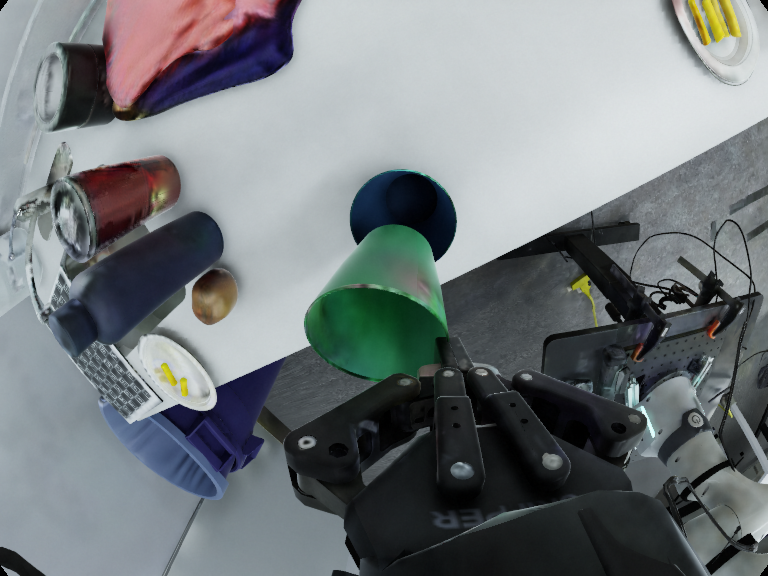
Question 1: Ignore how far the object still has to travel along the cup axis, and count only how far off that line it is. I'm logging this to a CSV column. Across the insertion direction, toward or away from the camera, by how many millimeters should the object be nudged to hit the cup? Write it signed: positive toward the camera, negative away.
20
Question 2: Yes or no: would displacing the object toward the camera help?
Yes
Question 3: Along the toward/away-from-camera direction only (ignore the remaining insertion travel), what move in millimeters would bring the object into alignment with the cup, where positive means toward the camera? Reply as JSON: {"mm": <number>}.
{"mm": 20}
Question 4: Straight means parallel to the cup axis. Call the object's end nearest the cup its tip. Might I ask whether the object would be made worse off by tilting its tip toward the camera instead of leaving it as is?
Yes
